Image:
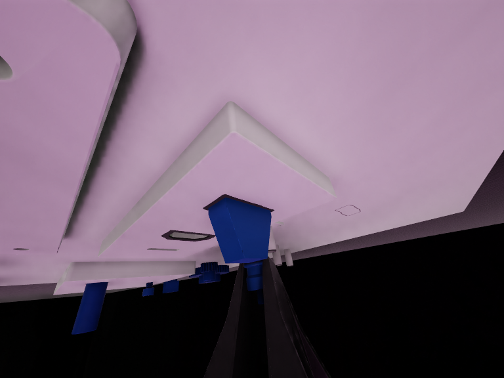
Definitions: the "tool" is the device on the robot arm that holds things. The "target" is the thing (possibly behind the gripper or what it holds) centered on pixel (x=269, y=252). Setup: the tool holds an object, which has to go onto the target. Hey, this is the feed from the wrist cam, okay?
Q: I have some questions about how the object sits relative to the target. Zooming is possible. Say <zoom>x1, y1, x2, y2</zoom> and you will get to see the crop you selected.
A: <zoom>210, 220, 310, 320</zoom>
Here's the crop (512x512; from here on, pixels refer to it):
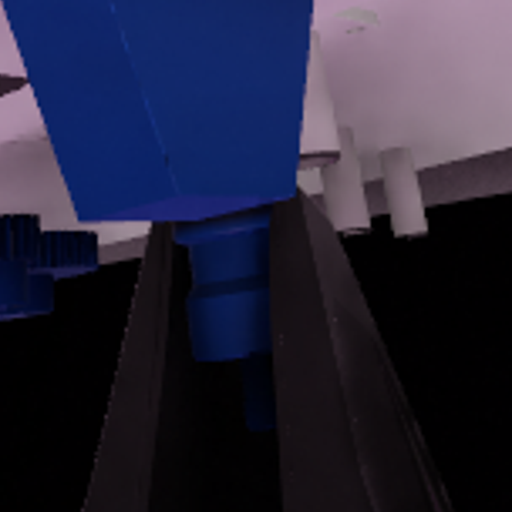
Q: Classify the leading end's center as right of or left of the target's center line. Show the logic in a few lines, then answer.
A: Leading end at [230, 202], target at [305, 164]
Gap along the axis ≈ 3.0 mm
Pushed straight on, it lands at [227, 174]
Its miss has a component of 79.3 px left
Scale that way ≈ 8.78 px/mm
Offset = 79.3 / 8.78 = 9.0 mm
Answer: Left
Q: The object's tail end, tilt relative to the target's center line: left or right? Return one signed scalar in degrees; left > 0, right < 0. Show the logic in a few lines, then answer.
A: Leading end at [230, 202]
20 mm back along its center line: [261, 409]
If it were straight, that would be at [256, 411]
The difference has a component of 5.0 px right
At about 9.82 px/mm, that's 5.0 / 9.82 = 0.5 mm
Its tail end leans asin(0.5 / 20) = 1° that way, so its leading end points left
Answer: -1
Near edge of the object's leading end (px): [227, 199]
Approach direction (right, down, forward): [-0.12, -0.87, 0.48]
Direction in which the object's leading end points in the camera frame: [-0.15, -0.89, 0.43]
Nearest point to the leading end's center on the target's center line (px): [310, 192]
